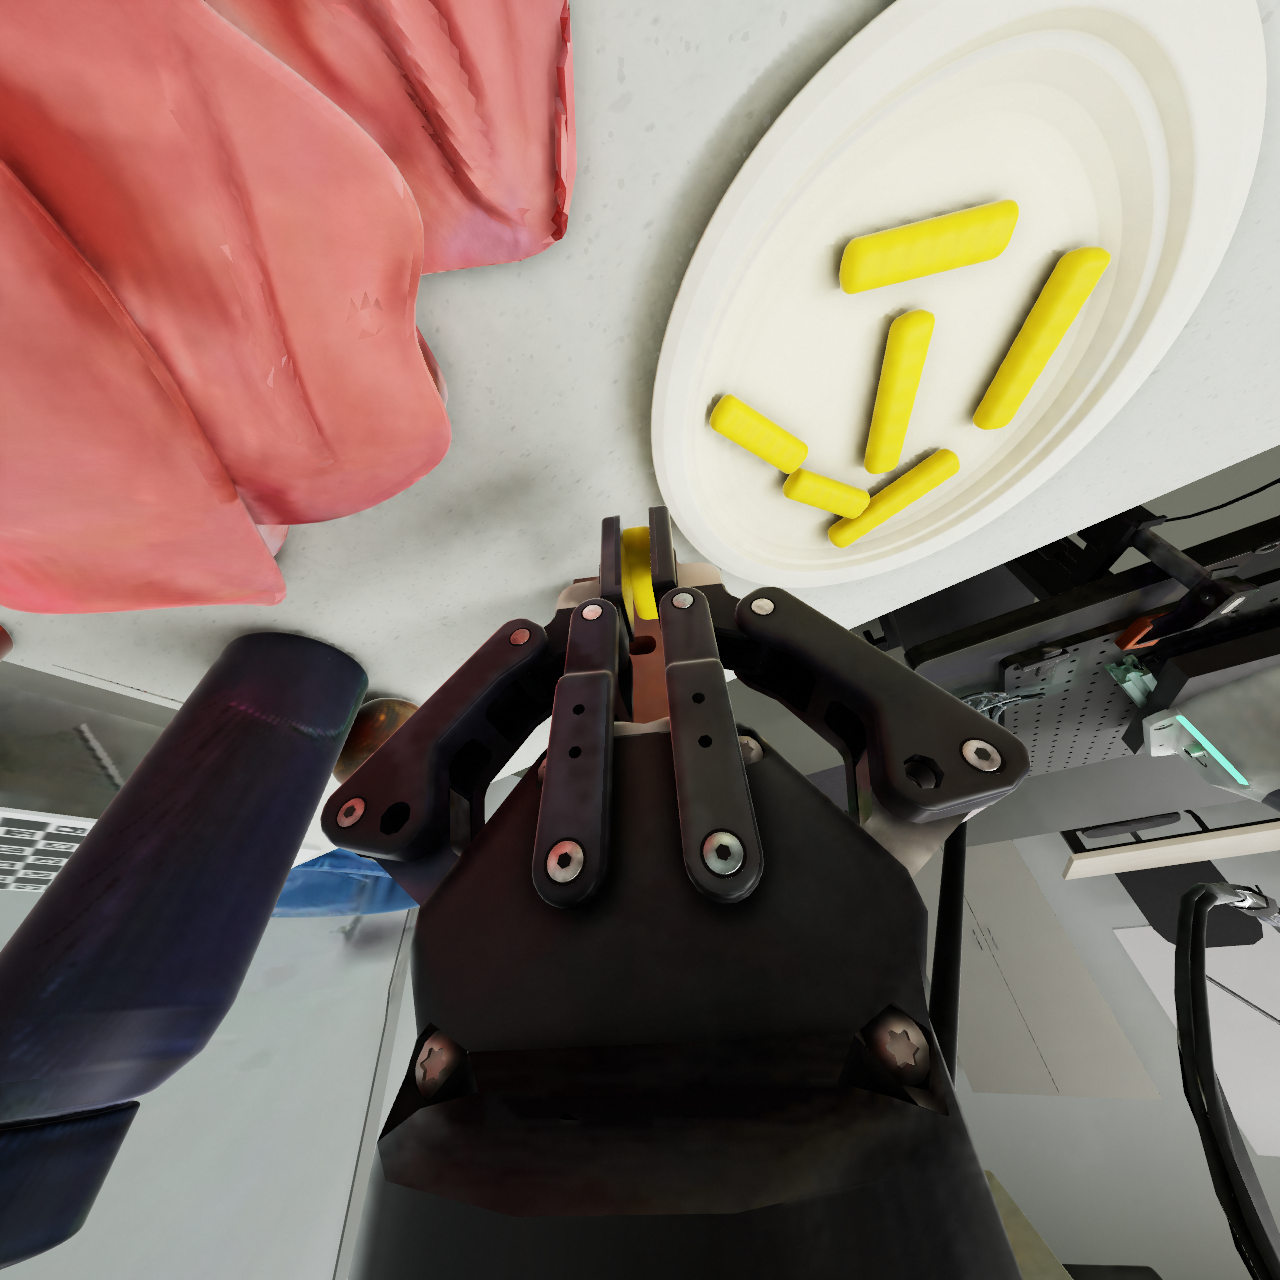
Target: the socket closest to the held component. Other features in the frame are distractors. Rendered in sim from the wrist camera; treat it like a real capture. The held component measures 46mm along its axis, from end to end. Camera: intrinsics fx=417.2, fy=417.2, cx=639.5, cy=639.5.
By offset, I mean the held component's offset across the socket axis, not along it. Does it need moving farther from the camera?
No.
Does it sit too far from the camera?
Yes.
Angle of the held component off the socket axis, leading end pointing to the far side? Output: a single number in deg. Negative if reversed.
9
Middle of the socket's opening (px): (641, 645)
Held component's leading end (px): (652, 612)
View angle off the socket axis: 39°
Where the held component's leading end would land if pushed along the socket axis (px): (657, 638)
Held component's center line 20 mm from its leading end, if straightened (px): (646, 576)
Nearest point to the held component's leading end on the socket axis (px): (635, 619)
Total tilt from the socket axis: 9°
